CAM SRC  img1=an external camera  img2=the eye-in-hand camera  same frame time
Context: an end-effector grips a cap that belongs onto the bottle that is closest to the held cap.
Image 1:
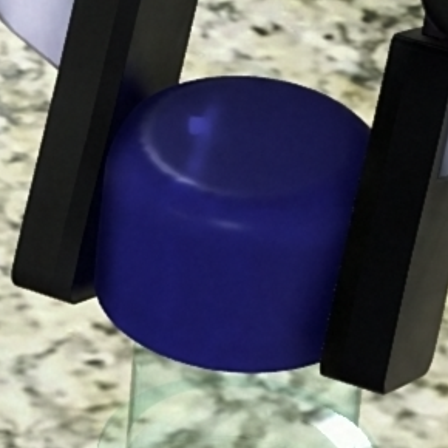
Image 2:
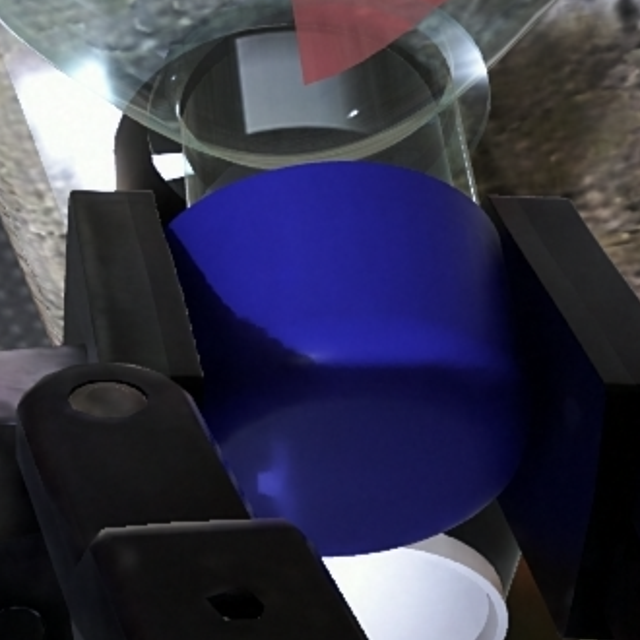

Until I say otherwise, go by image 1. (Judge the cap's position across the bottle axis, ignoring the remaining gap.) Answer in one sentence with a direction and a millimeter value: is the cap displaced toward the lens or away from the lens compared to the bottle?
It is displaced 2 mm away from the lens.
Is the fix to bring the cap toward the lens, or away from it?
Toward the lens, 2 mm.
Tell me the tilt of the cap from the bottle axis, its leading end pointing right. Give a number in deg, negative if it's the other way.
0
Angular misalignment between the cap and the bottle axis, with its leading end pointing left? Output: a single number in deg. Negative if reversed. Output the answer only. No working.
0
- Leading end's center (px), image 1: (236, 290)
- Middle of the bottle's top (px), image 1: (249, 356)
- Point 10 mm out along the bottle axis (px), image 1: (255, 281)
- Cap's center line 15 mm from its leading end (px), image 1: (247, 176)
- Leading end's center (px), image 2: (316, 282)
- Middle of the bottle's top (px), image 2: (333, 229)
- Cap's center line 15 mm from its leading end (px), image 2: (338, 425)
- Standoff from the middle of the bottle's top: 0.7 cm
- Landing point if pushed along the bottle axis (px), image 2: (308, 220)
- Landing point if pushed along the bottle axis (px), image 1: (232, 345)
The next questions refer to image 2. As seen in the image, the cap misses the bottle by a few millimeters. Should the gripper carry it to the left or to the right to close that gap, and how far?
To the right, 2 mm
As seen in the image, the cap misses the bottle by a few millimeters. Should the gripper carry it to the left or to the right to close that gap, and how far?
To the right, 2 mm
